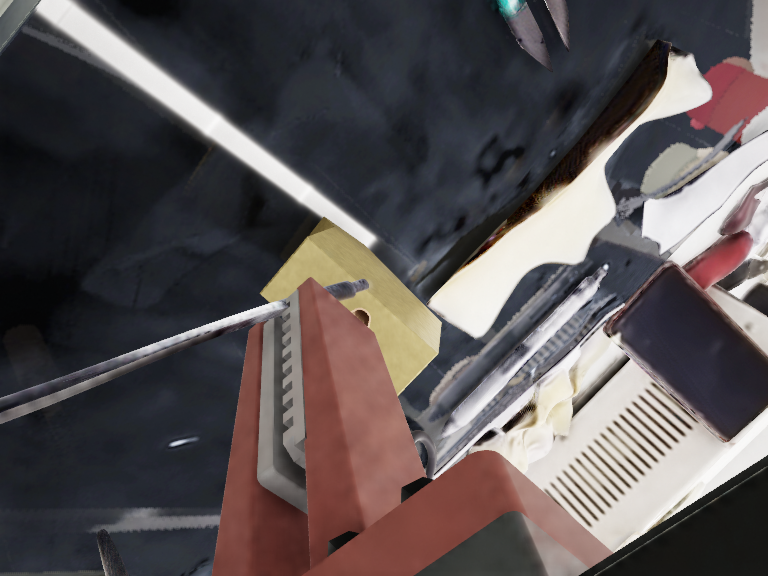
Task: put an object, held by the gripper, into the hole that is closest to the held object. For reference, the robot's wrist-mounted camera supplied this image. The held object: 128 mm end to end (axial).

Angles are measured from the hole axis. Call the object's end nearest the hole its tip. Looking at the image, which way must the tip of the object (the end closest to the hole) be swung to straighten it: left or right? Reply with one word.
left
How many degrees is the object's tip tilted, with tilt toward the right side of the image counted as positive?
14.8°
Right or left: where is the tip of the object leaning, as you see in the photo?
right
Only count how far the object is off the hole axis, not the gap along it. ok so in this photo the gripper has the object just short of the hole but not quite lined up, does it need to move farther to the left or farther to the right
farther to the left
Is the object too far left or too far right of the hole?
right
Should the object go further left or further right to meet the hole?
left
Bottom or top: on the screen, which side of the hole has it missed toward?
top
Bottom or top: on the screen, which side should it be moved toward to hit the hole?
bottom
